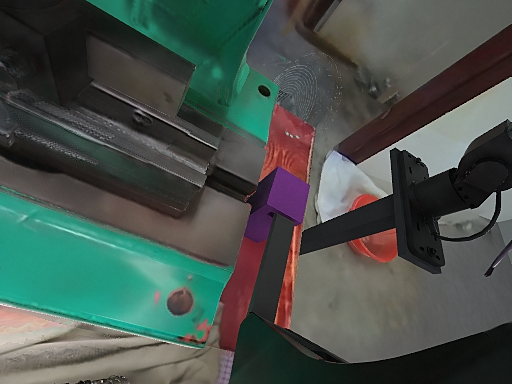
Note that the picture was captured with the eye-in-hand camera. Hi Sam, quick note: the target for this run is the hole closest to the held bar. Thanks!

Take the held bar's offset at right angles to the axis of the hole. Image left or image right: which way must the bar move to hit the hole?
Image left
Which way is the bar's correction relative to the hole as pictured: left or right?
Left
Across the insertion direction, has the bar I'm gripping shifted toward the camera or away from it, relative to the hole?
It has shifted toward the camera.
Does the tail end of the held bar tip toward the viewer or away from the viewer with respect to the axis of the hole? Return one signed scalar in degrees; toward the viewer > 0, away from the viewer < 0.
+1
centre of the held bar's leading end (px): (284, 218)
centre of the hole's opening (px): (279, 218)
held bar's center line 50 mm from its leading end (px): (268, 286)
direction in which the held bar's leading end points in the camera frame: [0.27, -0.79, 0.55]
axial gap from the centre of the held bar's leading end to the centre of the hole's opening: 2 mm
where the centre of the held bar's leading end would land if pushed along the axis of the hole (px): (285, 215)
